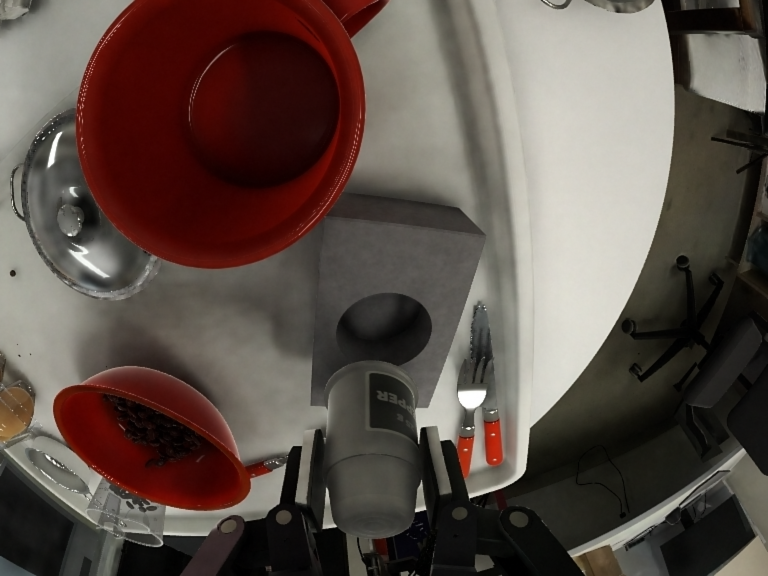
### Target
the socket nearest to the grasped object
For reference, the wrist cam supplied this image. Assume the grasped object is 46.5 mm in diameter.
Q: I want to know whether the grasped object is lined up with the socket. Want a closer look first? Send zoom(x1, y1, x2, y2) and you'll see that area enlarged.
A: zoom(140, 196, 520, 576)
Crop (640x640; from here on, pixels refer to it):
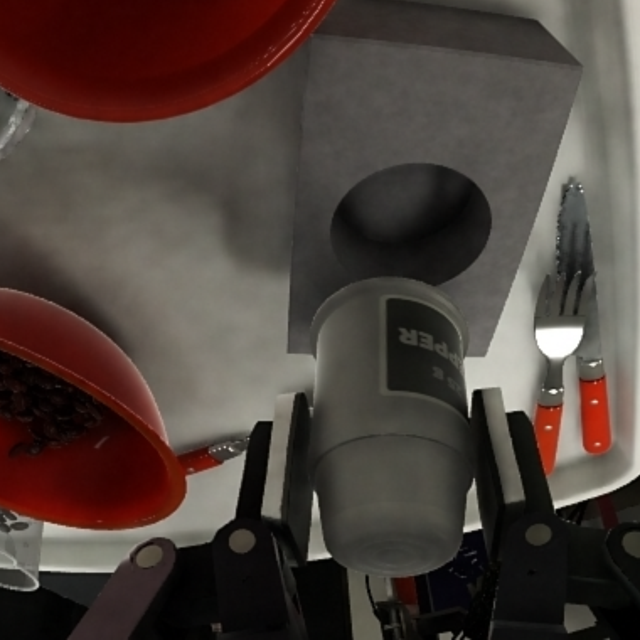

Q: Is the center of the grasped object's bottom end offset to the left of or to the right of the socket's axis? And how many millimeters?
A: Left, 11.5 mm

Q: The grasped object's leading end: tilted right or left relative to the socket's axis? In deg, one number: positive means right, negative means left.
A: 4

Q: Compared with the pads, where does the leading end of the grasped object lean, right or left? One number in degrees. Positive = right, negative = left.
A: 0

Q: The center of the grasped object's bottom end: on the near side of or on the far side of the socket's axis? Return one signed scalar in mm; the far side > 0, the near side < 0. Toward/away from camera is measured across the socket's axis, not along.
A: 22.3

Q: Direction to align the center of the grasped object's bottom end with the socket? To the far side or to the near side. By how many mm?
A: Near side, 22.3 mm

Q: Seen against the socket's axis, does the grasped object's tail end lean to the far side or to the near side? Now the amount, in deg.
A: Near side, 7°

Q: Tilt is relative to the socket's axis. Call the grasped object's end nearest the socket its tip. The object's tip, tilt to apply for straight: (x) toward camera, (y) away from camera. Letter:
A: x

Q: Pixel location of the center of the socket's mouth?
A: [412, 232]

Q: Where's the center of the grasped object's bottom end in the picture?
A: [389, 338]

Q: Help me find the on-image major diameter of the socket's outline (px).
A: 162 px

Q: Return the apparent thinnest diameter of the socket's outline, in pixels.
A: 126 px

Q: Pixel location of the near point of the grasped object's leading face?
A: [378, 275]

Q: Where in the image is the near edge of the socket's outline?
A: [402, 164]

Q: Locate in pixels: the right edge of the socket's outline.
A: [491, 219]

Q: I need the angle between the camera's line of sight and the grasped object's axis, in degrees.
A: 42°

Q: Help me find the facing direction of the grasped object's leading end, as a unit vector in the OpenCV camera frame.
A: [-0.04, -0.41, 0.91]

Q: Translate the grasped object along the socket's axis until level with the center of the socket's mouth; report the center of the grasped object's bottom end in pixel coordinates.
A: [383, 291]
